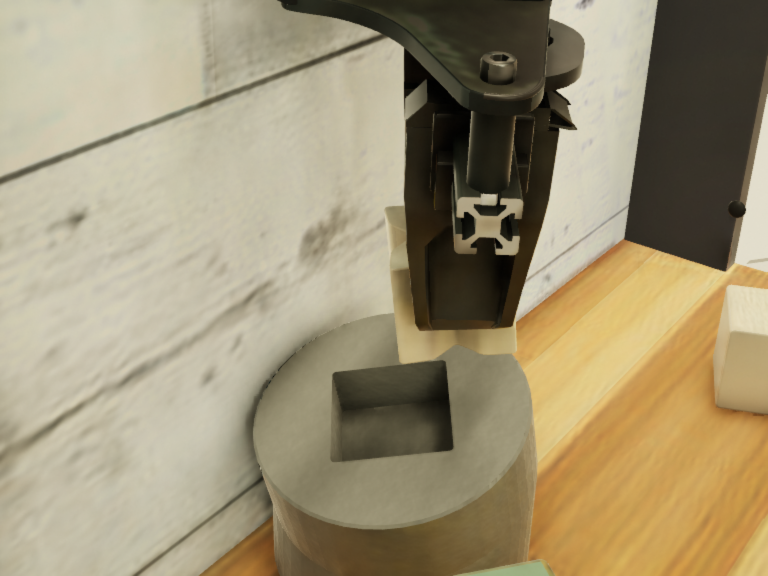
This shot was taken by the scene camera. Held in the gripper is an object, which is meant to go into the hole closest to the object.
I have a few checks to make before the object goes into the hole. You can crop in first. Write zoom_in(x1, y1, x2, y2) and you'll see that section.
zoom_in(280, 106, 750, 576)
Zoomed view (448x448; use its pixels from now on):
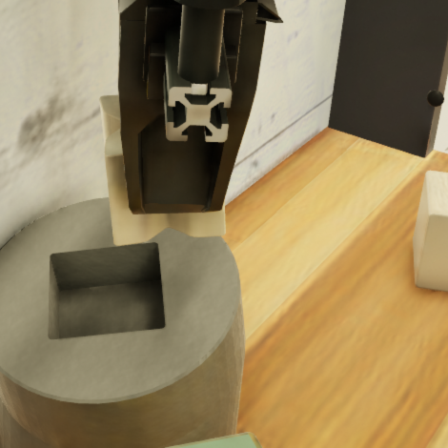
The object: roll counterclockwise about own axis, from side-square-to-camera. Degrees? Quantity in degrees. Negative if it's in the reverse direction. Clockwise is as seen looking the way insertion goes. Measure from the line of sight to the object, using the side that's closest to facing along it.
2.6
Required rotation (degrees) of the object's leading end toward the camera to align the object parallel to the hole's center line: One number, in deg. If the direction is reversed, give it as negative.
-7.3
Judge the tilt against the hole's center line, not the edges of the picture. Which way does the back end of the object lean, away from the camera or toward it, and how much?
Away from the camera, 7.3 degrees.
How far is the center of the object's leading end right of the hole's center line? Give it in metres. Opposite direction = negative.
0.0175
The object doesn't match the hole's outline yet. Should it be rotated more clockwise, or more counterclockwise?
It should be rotated more clockwise.
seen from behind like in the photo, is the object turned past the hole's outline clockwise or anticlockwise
anticlockwise
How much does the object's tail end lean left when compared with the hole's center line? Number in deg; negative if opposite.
-4.1
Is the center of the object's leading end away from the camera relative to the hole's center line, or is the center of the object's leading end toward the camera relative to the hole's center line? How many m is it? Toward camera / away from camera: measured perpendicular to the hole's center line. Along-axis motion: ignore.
0.0027 m toward
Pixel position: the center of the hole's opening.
(105, 289)
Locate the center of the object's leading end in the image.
(164, 208)
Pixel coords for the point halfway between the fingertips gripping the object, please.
(176, 158)
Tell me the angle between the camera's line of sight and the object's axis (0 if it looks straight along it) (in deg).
52.7
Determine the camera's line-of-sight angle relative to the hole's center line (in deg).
41.5
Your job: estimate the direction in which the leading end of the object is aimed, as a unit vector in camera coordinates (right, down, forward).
[0.09, 0.81, 0.58]
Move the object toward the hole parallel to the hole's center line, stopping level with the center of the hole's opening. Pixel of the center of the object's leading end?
(176, 284)
